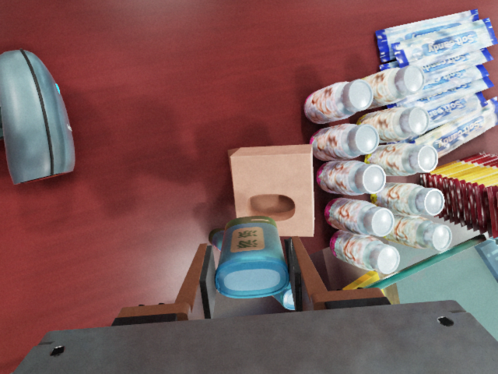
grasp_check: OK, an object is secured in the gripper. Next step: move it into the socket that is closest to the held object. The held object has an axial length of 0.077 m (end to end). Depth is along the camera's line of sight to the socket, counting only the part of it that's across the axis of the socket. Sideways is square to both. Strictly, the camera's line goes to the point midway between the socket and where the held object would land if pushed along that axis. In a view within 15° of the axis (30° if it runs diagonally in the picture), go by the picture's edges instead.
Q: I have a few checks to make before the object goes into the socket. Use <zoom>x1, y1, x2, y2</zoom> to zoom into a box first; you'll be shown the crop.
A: <zoom>160, 170, 310, 320</zoom>
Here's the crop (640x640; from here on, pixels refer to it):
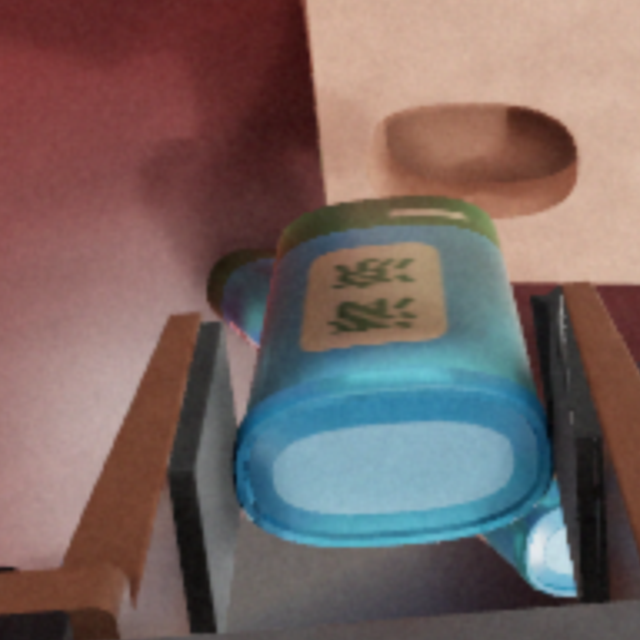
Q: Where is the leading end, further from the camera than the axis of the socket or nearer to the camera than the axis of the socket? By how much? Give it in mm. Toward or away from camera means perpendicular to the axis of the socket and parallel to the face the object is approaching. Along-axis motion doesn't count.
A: further, 6.6 mm
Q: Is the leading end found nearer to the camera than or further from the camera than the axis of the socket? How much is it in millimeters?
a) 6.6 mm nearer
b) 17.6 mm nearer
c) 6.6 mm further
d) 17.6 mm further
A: c
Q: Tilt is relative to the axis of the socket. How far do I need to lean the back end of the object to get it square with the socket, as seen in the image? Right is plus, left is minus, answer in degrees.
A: -9°
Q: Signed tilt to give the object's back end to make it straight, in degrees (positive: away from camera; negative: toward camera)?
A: +9°
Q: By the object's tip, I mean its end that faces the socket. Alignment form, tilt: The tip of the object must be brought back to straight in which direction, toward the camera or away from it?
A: The tip must be brought back 9° toward the camera.
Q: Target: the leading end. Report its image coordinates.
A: (388, 253)
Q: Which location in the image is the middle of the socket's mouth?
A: (469, 162)
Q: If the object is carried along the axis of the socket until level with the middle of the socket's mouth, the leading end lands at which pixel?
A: (425, 175)
